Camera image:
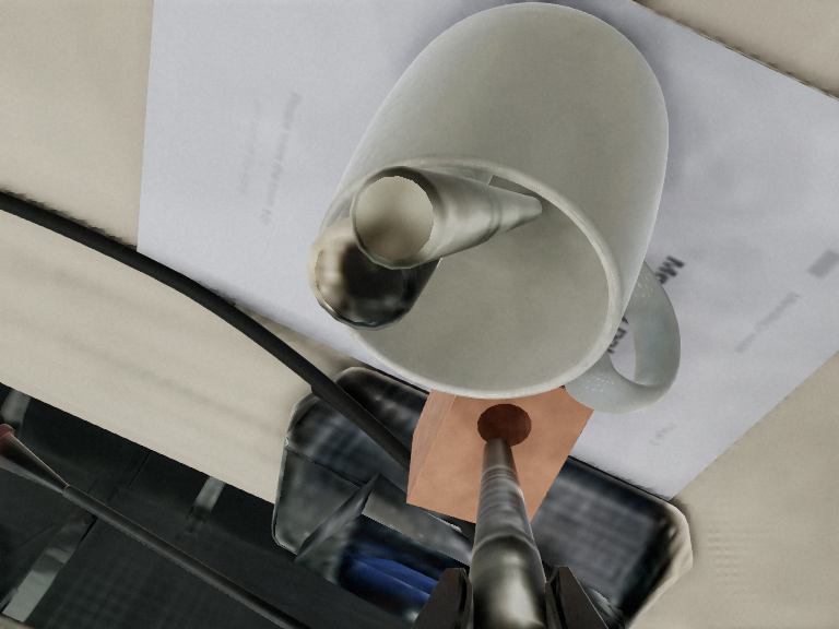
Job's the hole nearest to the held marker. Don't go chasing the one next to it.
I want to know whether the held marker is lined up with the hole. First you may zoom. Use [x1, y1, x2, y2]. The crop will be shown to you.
[390, 360, 640, 610]
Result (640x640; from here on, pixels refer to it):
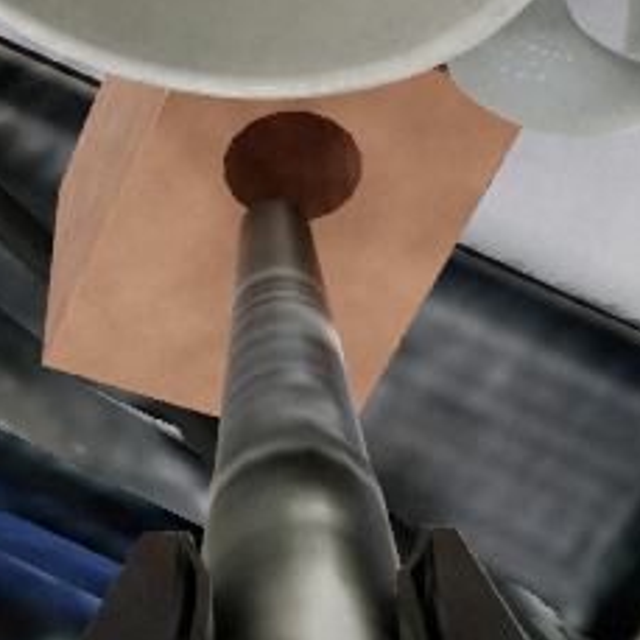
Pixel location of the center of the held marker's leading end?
(274, 228)
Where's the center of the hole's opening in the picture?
(292, 167)
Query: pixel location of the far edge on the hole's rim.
(296, 223)
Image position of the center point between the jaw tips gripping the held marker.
(311, 608)
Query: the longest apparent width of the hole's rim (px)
140 px
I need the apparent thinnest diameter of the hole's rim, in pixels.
111 px
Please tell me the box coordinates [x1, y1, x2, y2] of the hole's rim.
[223, 111, 362, 222]
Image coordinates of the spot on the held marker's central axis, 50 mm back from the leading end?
(286, 398)
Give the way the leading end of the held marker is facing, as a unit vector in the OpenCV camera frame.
[0.07, -0.21, 0.97]
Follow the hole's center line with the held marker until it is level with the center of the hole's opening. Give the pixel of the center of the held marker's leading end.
(273, 210)
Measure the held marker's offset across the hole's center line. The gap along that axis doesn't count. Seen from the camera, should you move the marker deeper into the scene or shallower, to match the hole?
Shallower
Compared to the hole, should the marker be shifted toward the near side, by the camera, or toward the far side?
Toward the near side, 7.2 mm.
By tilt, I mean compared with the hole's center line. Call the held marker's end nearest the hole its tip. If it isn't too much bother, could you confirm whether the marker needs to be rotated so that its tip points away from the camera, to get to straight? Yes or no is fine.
No
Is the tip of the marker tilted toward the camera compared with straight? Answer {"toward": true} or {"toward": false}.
{"toward": false}
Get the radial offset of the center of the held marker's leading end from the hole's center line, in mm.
7.8 mm
